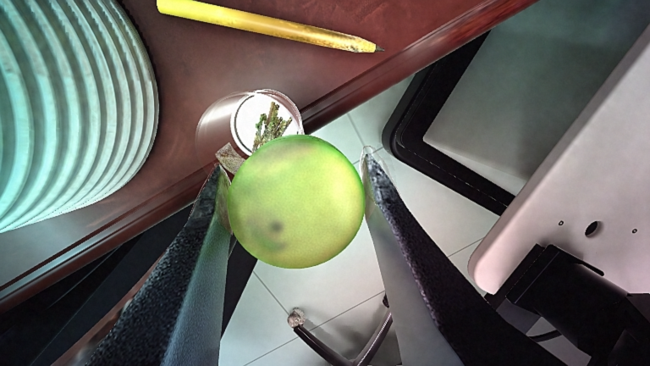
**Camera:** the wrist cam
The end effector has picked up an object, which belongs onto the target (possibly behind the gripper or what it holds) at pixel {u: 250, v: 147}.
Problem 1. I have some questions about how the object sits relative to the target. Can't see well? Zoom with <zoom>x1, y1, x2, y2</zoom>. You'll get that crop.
<zoom>140, 40, 430, 330</zoom>
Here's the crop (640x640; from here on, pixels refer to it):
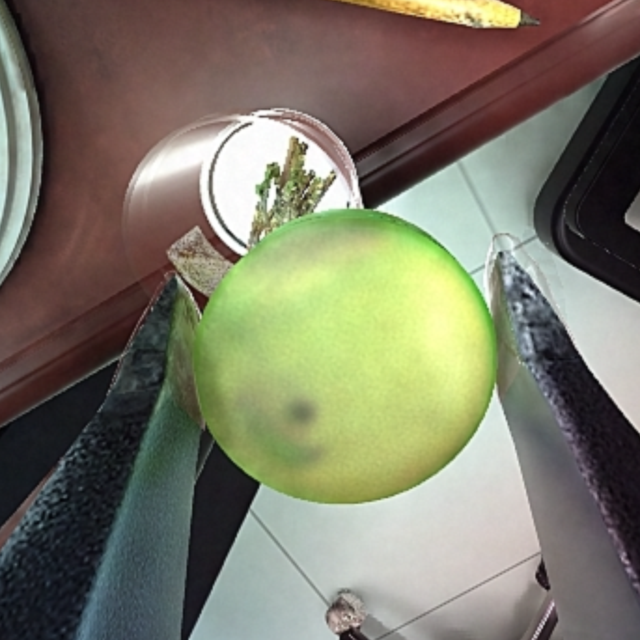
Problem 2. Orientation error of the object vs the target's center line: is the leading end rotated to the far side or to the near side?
Far side
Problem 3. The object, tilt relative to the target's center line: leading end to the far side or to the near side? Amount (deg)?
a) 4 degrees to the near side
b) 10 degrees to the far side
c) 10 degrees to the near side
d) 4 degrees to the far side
d
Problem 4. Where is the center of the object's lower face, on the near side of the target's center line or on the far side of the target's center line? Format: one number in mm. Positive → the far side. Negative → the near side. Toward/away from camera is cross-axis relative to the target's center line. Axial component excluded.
13.1
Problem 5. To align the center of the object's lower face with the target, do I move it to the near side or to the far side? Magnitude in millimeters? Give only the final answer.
13.1 mm to the near side
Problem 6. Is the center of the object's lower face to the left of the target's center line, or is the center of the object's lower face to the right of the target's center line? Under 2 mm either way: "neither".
Right
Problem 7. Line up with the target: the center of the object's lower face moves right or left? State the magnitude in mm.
23.2 mm left
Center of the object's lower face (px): [349, 339]
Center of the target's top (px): [244, 236]
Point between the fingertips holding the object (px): [344, 291]
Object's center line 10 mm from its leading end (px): [351, 357]
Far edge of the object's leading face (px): [324, 456]
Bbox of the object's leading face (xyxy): [215, 207, 477, 457]
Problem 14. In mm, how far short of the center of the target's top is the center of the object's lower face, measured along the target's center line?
Can't tell exactly from nearly end-on: roughly 8 to 21 mm. A look from the side would help.
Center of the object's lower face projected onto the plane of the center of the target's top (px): [348, 321]
